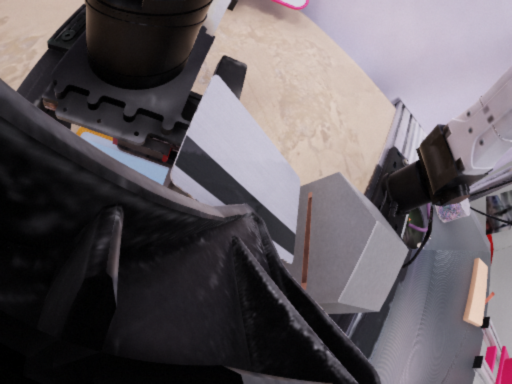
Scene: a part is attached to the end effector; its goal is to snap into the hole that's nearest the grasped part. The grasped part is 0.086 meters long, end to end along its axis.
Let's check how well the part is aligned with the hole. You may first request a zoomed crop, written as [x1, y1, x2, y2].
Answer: [150, 110, 390, 350]
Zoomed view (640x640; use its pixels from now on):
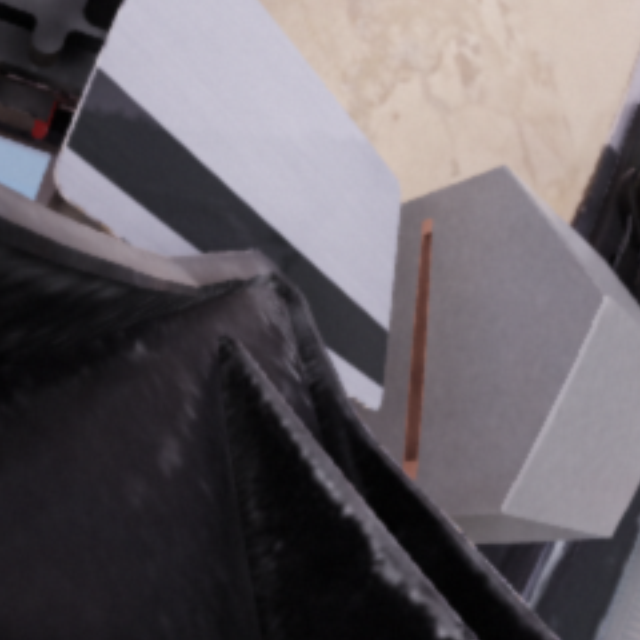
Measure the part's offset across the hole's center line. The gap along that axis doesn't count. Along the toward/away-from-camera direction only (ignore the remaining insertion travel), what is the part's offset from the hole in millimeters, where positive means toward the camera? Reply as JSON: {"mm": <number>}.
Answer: {"mm": 2}
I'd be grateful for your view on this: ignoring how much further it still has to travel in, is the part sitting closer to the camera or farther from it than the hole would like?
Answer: closer
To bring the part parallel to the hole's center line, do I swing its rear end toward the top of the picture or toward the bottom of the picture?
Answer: down
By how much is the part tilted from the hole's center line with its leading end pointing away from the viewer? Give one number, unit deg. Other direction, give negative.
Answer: +12
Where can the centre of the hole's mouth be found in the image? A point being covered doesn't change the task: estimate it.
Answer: (419, 340)
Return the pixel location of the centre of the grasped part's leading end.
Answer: (391, 291)
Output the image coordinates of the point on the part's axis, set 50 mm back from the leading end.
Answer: (263, 161)
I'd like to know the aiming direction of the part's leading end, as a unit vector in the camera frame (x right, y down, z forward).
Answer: [0.52, 0.49, 0.69]
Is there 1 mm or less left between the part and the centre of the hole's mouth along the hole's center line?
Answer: no
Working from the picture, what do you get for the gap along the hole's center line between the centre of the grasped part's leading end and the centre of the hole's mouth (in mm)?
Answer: 18 mm
